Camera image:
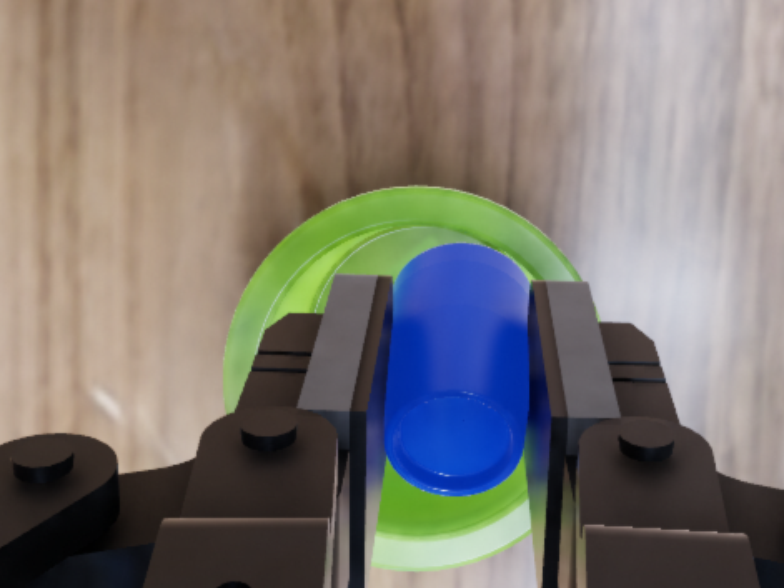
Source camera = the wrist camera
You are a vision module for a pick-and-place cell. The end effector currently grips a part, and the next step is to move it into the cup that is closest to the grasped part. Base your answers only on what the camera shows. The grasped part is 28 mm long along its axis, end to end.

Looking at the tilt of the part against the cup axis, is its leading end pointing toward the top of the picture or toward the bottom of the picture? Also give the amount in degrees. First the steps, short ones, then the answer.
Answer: Leading end at (462, 301)
20 mm back along its center line: (456, 401)
If it were straight, that would be at (460, 325)
The difference has a component of 78.9 px toward the bottom of the picture
At about 8.59 px/mm, that's 78.9 / 8.59 = 9.2 mm
Its tail end leans asin(9.2 / 20) = 27° that way, so its leading end points toward the top of the picture
Answer: 27° up
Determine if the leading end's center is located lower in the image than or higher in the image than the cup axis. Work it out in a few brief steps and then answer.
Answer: Leading end at (462, 301), cup at (416, 381)
Gap along the axis ≈ 5.1 mm
Pushed straight in, it lands at (463, 296)
Its miss has a component of 84.7 px toward the top of the picture
Scale that way ≈ 7.48 px/mm
Offset = 84.7 / 7.48 = 11.3 mm
Answer: higher
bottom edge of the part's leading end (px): (463, 359)
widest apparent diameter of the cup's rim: 315 px
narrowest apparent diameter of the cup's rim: 309 px
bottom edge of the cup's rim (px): (417, 536)
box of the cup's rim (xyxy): [258, 224, 573, 536]
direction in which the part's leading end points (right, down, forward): [0.01, -0.50, 0.87]
